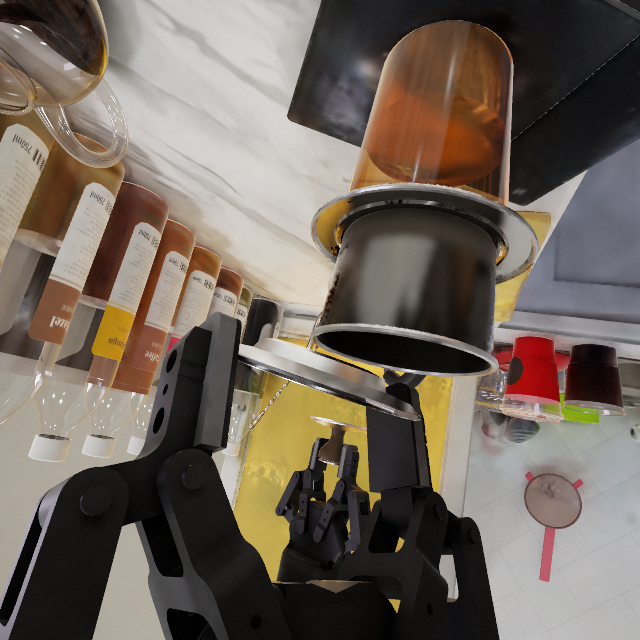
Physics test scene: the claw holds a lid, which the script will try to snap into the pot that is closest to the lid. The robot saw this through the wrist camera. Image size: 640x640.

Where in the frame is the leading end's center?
(323, 355)
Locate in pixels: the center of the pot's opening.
(399, 356)
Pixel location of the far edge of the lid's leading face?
(329, 359)
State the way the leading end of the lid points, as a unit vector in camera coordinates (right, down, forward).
[0.33, -0.94, 0.11]
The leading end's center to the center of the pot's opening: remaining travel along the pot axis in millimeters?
10 mm
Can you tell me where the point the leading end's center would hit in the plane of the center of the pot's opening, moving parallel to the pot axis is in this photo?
(329, 327)
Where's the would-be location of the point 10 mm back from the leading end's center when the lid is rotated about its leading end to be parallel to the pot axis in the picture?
(317, 384)
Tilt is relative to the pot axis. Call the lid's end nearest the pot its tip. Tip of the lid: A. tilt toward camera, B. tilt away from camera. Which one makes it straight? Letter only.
B
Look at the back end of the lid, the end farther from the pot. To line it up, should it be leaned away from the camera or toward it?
Toward it
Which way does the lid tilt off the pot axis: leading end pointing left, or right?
Right
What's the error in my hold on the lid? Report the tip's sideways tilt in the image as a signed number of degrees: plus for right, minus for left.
8°
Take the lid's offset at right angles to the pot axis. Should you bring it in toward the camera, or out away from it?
Out away from it
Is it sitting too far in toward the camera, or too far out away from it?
Too far in toward the camera
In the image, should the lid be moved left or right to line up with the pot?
Right
